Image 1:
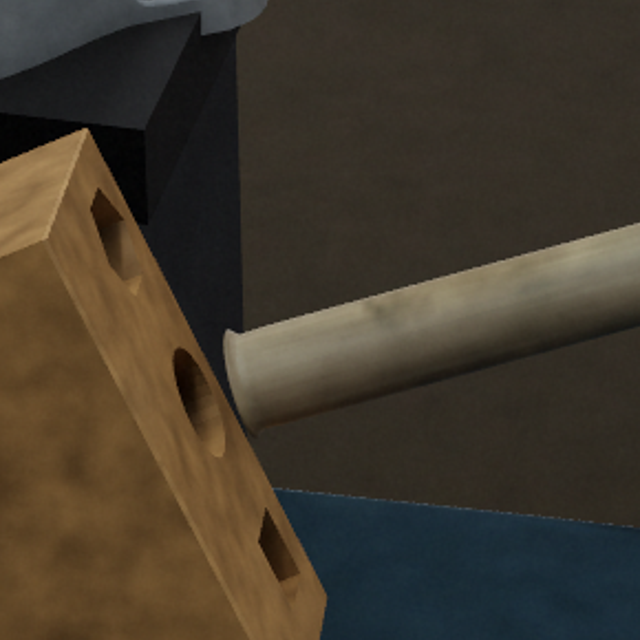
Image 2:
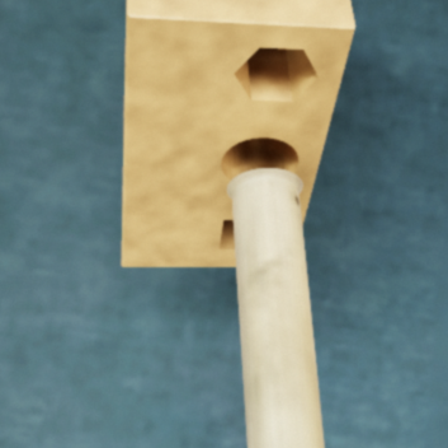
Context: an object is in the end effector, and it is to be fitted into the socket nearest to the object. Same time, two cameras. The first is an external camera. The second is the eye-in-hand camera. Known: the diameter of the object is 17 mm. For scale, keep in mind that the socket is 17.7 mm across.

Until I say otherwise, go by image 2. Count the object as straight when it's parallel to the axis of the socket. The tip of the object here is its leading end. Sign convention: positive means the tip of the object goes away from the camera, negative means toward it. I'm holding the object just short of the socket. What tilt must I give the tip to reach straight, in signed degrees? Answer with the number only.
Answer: 6.8

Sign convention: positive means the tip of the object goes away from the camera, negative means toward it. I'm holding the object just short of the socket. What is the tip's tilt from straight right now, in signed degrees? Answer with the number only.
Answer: -6.8
